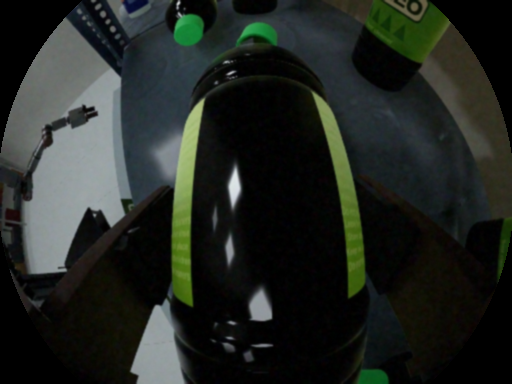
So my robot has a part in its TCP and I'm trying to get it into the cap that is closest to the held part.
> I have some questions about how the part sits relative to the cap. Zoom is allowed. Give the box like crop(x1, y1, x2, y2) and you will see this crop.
crop(170, 0, 300, 130)
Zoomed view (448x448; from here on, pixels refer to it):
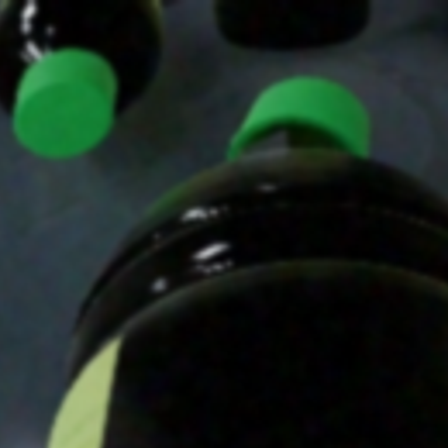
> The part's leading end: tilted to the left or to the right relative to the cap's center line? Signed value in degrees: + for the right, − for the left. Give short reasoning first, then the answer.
Leading end at [290, 179]
50 mm back along its center line: [301, 325]
If it were straight, that would be at [244, 343]
The difference has a component of 49.8 px to the right
At about 6.38 px/mm, that's 49.8 / 6.38 = 7.8 mm
Its rear end leans asin(7.8 / 50) = 9° that way, so its leading end points to the left
Answer: -9
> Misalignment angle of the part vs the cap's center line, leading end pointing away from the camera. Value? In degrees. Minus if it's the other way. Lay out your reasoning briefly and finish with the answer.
Leading end at [290, 179]
50 mm back along its center line: [301, 325]
If it were straight, that would be at [244, 343]
The difference has a component of 26.1 px nearer to the camera
At about 4.12 px/mm, that's 26.1 / 4.12 = 6.3 mm
Its rear end leans asin(6.3 / 50) = 7° that way, so its leading end points further from the camera
Answer: 7
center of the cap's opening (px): [295, 171]
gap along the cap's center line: 6.2 mm
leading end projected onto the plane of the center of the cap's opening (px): [294, 165]
